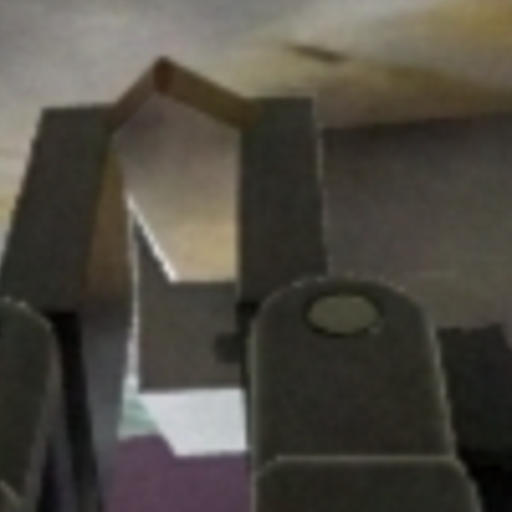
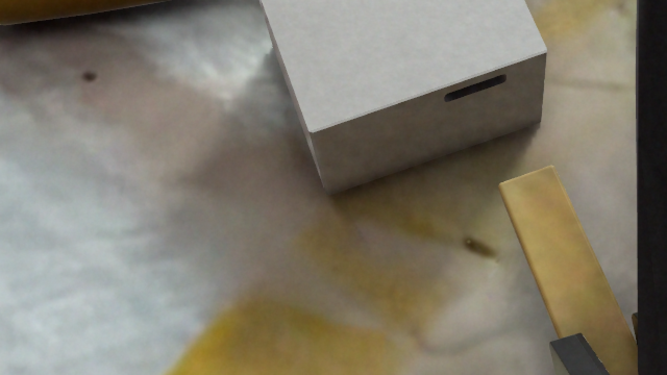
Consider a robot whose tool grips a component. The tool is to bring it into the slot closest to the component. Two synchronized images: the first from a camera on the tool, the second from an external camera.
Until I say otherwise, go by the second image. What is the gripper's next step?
Swing the component's tail end 4° further from the camera, pivoting on its leading end. Shift the component 2.4 mm to the left and 5.3 mm nearer to the camera. Then push it straight in.
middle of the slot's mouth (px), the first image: (270, 346)
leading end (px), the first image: (227, 267)
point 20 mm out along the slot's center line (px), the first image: (259, 308)
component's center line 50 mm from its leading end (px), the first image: (188, 155)
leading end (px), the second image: (525, 175)
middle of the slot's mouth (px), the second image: (475, 88)
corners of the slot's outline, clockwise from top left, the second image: (444, 94), (506, 73), (506, 81), (444, 103)
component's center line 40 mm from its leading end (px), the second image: (594, 335)
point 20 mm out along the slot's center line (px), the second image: (507, 163)
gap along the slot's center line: 22.0 mm
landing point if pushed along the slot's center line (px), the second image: (489, 93)
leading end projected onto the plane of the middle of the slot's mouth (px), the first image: (242, 312)
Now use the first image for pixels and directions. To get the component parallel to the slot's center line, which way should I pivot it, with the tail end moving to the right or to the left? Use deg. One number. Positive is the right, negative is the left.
-1
